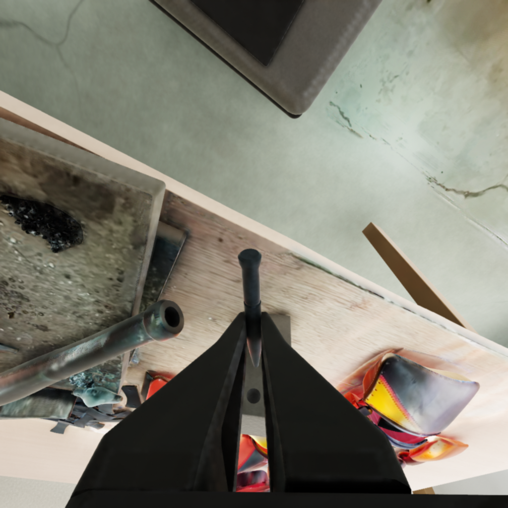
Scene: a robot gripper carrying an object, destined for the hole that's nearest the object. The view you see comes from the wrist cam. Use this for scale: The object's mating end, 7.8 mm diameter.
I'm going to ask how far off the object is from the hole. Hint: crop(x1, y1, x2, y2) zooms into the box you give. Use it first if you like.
crop(200, 340, 300, 440)
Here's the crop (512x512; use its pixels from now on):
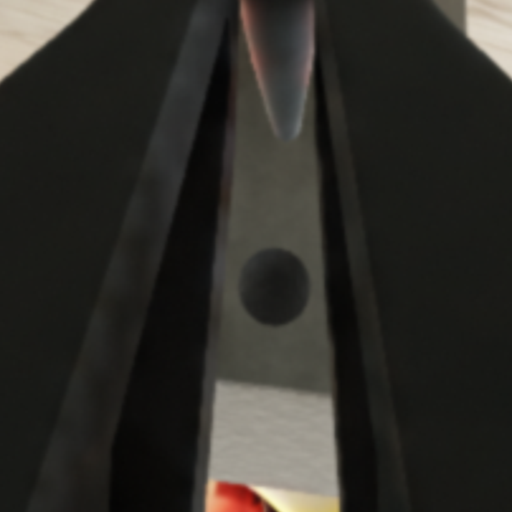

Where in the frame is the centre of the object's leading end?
(286, 127)

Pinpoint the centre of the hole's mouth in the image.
(274, 286)

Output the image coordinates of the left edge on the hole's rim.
(238, 282)

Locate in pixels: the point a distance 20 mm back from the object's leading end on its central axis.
(280, 22)

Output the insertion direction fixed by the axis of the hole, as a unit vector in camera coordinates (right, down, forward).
[-0.03, 0.82, 0.58]

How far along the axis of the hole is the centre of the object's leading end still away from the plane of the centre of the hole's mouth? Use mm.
29.4 mm

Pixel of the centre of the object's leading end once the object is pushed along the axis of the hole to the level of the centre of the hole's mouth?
(277, 252)

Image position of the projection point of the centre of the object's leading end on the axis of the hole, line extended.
(283, 162)

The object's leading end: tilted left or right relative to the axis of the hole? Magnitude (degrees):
Right, 4°

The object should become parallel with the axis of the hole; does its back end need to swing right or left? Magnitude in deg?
Right, 4°

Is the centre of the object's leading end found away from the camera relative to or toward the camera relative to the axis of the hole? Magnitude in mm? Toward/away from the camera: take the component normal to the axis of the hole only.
Away, 4.0 mm

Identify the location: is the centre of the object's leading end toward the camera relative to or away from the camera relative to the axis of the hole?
Away

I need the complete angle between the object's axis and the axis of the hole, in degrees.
4°
